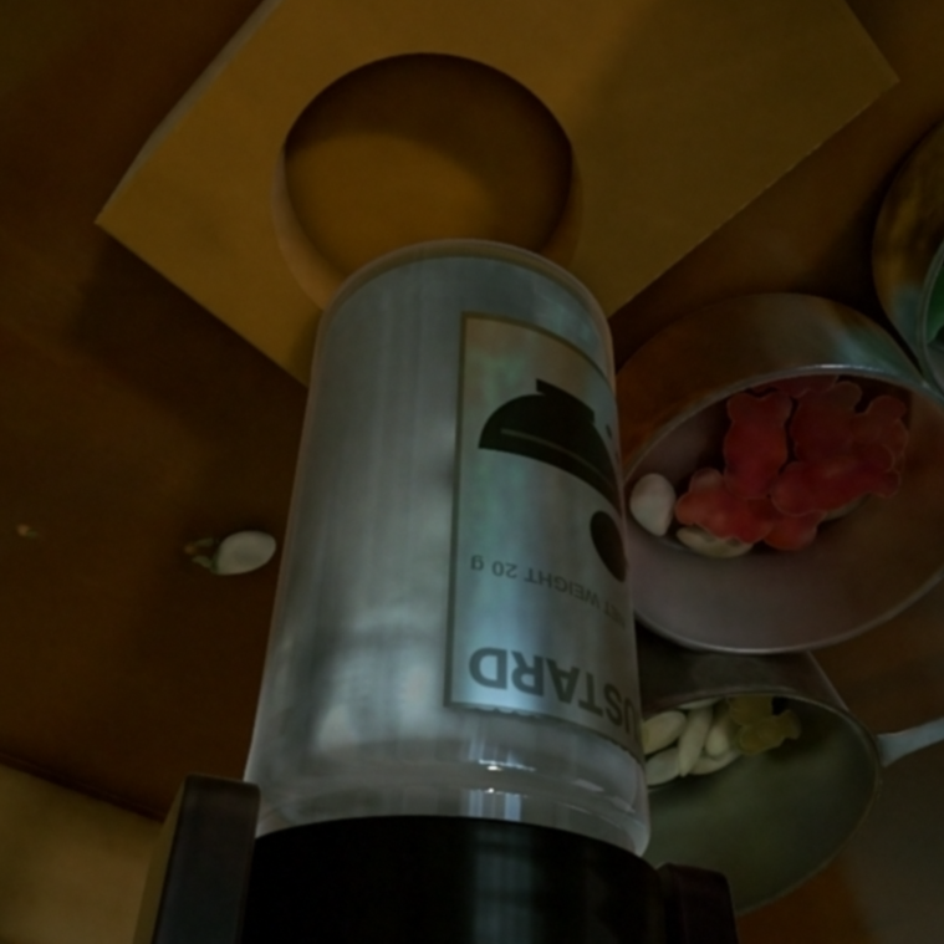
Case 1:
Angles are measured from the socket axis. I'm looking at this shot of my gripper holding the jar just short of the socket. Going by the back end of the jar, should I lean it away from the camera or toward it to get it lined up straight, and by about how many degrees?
Toward the camera, 16°

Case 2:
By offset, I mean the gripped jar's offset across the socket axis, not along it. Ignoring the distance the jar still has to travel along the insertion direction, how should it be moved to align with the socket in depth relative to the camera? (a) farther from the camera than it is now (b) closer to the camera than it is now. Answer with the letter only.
b

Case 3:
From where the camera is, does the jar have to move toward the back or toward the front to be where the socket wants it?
front

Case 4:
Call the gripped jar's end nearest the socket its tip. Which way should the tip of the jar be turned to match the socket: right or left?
Left

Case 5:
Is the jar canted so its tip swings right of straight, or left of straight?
Right

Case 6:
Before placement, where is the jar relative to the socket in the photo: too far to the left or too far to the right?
It's too far to the right.

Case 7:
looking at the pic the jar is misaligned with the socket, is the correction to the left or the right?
to the left
